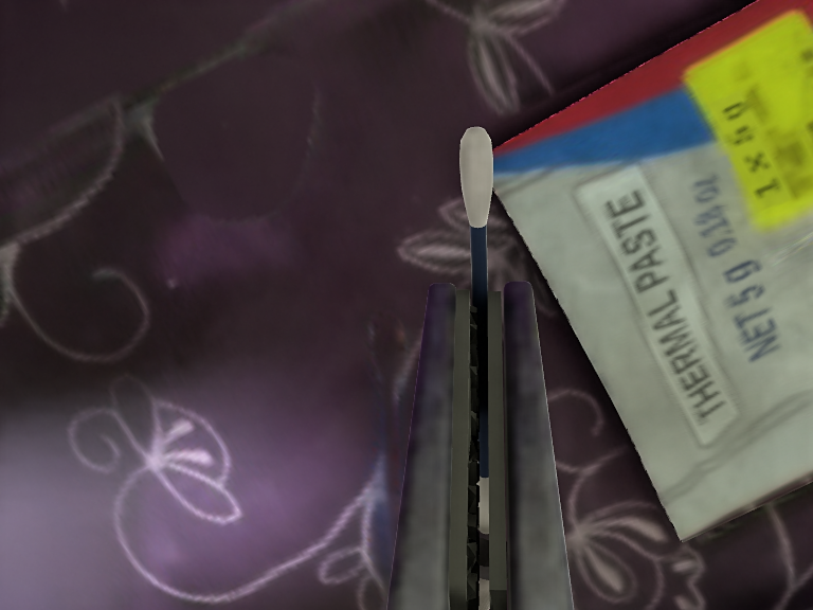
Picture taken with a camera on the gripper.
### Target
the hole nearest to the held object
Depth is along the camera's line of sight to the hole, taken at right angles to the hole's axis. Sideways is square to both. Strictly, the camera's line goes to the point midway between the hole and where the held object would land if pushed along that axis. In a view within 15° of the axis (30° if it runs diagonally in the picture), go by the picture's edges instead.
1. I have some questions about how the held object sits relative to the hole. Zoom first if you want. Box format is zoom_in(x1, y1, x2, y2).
zoom_in(430, 410, 610, 590)
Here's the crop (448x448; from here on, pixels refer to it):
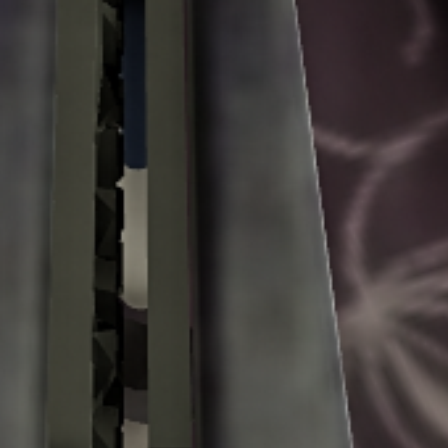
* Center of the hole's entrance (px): (133, 354)
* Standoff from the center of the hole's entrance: 1.6 mm
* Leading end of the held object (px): (141, 300)
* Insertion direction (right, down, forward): [-0.31, 0.76, 0.57]
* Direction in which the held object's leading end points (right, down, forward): [0.07, 0.80, 0.59]
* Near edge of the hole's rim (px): (117, 382)

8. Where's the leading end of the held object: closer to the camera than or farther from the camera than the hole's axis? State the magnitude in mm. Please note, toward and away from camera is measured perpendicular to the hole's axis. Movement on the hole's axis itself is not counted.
3.4 mm farther
